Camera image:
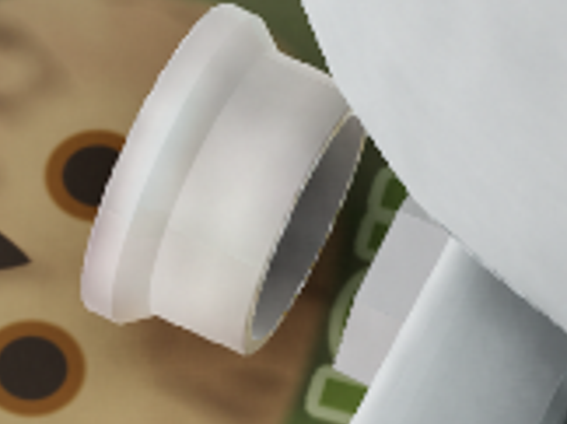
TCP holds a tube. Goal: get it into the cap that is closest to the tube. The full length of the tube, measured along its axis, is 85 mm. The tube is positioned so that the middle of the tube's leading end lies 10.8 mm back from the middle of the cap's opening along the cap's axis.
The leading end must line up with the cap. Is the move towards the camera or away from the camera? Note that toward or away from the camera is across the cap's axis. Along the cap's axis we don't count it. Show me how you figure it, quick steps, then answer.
Leading end at (388, 265), cap at (308, 225)
Gap along the axis ≈ 10.8 mm
Pushed straight in, it lands at (286, 218)
Its miss has a component of 23.1 px towards the camera
Scale that way ≈ 1.69 px/mm
Offset = 23.1 / 1.69 = 13.7 mm
Answer: away

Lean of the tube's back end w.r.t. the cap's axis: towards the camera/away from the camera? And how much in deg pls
0 degrees

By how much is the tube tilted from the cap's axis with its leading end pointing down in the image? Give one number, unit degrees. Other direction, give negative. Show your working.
Leading end at (388, 265)
10 mm back along its center line: (484, 309)
If it were straight, that would be at (484, 309)
The difference has a component of 0.2 px down in the image
At about 10.62 px/mm, that's 0.2 / 10.62 = 0.0 mm
Its back end leans asin(0.0 / 10) = 0° that way
Answer: 0
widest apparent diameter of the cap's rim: 253 px
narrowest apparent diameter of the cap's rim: 41 px
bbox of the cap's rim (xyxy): [251, 110, 364, 340]
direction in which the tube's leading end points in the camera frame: [-0.87, -0.42, 0.25]
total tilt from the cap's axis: 0 degrees
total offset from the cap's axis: 13.7 mm
